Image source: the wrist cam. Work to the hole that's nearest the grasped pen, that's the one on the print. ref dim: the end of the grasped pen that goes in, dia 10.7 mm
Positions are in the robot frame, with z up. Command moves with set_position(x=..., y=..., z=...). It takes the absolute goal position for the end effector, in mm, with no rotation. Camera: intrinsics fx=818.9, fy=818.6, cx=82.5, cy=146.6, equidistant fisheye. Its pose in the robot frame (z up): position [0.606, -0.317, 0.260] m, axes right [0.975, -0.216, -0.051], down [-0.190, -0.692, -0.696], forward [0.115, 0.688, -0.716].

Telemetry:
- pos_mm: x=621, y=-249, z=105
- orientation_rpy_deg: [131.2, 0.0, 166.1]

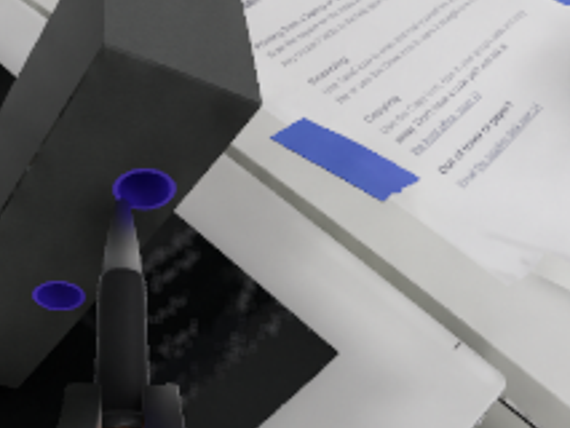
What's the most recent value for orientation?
[131.2, 0.0, 166.1]
